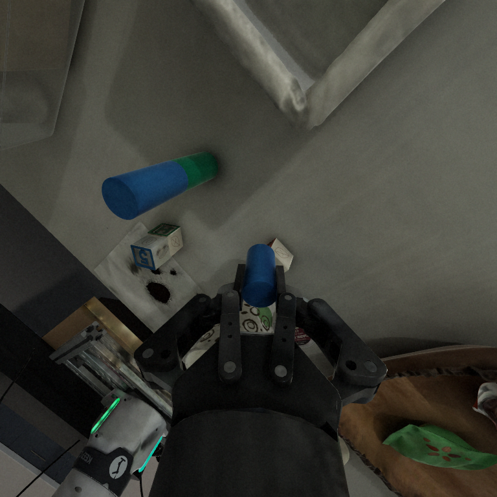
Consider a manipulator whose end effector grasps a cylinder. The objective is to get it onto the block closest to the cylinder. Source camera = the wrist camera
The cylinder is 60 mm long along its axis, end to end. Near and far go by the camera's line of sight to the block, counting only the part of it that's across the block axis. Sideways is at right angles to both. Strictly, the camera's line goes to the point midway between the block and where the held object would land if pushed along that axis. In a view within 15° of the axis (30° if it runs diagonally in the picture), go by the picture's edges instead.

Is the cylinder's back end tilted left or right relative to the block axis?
Right
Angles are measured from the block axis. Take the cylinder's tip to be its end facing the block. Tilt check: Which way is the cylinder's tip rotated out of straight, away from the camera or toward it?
The tip is rotated 6° away from the camera.
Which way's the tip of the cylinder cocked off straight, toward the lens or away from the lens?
Away
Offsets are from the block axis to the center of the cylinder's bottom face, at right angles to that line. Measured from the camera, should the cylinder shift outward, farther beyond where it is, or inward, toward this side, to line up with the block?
Outward
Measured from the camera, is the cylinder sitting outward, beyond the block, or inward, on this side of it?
Inward
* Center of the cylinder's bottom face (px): x=260, y=255
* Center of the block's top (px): x=269, y=266
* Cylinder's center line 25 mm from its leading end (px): x=260, y=269
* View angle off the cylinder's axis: 32°
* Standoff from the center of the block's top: 7.0 mm
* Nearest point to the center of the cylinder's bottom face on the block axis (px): x=267, y=270
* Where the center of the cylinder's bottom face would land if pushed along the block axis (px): x=262, y=252
